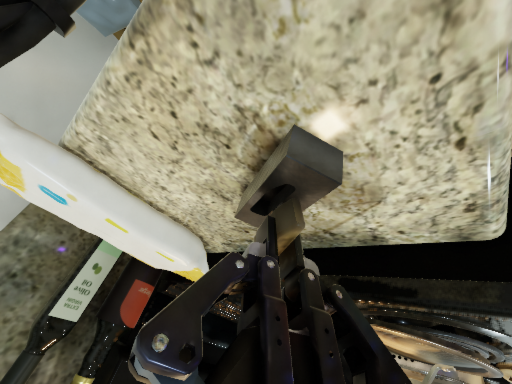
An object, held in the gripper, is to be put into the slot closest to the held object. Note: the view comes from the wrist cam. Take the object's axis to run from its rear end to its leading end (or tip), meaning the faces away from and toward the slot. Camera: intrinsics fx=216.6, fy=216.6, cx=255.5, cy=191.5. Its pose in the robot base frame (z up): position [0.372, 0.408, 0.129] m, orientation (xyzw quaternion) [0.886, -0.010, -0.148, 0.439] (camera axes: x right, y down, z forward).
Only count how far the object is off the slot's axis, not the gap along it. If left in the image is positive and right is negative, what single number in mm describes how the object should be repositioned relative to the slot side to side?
+7.4 mm

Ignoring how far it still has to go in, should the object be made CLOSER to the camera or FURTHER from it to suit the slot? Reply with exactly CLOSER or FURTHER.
CLOSER

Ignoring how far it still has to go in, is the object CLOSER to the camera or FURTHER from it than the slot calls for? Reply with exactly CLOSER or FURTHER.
FURTHER

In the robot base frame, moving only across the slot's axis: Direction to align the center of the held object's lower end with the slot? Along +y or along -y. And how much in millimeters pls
9.6 mm +y

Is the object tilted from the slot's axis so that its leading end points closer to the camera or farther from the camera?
farther

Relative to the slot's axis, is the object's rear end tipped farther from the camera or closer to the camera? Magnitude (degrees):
17° closer

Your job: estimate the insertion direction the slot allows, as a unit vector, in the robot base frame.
[0.00, 0.00, -1.00]

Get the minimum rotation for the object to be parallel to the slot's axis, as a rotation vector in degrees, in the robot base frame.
[14, -15, 0]

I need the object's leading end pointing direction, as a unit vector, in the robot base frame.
[-0.26, -0.24, -0.94]
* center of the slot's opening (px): (270, 200)
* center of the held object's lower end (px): (275, 219)
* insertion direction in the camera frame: [0.25, -0.78, 0.57]
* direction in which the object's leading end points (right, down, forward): [0.02, -0.61, 0.79]
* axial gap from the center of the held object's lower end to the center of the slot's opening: 11.1 mm
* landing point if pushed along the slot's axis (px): (277, 208)
